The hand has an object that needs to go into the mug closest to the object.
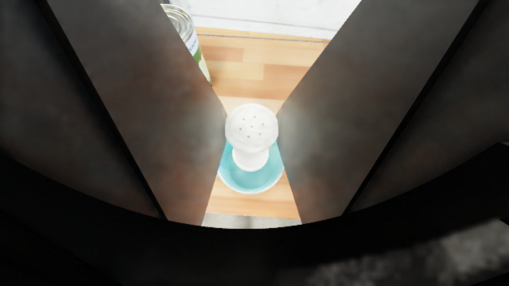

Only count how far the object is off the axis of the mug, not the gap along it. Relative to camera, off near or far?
Far
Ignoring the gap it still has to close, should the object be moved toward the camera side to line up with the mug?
Yes
